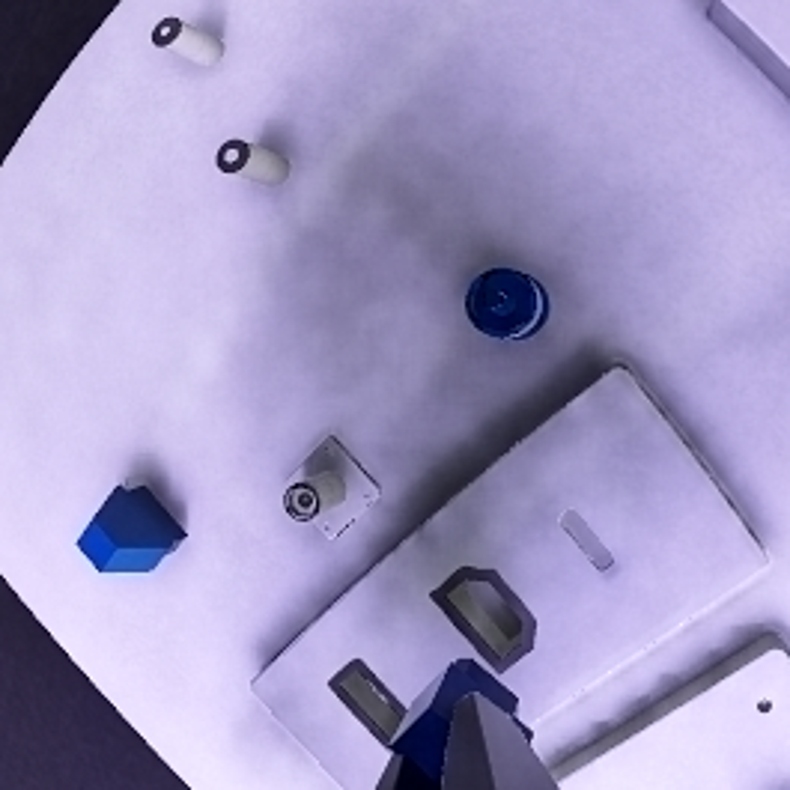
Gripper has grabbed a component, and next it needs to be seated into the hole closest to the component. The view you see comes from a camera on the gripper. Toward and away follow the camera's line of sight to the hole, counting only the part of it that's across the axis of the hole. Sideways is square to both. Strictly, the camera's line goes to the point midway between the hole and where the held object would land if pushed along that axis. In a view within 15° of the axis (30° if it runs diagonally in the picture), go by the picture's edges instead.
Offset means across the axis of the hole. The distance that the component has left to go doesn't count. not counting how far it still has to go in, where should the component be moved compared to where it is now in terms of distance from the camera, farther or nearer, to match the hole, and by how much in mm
nearer, 8.6 mm
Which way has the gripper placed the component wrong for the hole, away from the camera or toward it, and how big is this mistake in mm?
Away from the camera, 8.6 mm.
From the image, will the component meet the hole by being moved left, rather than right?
Yes
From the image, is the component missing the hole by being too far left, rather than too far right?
No
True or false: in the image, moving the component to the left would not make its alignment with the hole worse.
True
